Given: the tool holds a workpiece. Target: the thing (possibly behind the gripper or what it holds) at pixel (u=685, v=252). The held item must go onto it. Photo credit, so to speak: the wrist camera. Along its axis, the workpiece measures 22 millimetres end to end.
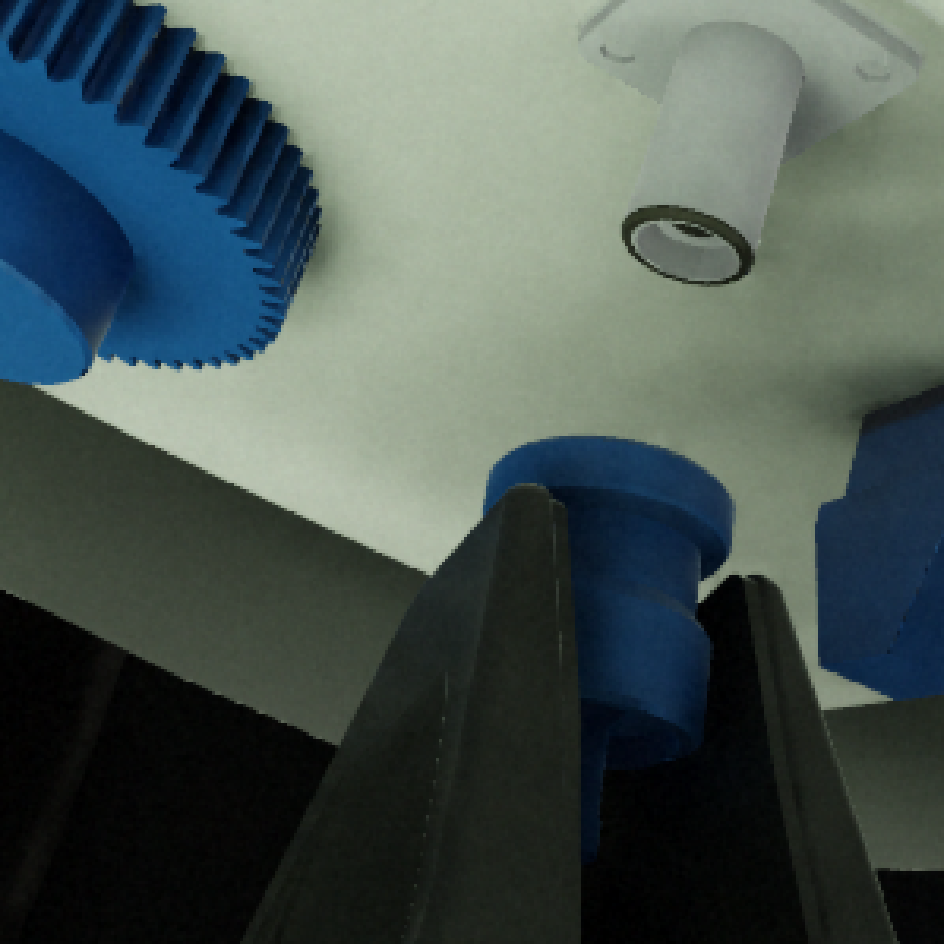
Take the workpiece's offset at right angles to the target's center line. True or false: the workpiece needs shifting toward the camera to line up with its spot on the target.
True

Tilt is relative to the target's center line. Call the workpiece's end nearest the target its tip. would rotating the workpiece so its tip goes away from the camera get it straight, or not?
no

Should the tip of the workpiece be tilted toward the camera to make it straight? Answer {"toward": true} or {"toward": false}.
{"toward": true}

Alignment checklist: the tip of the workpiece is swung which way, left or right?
left

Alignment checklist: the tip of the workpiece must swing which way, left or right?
right
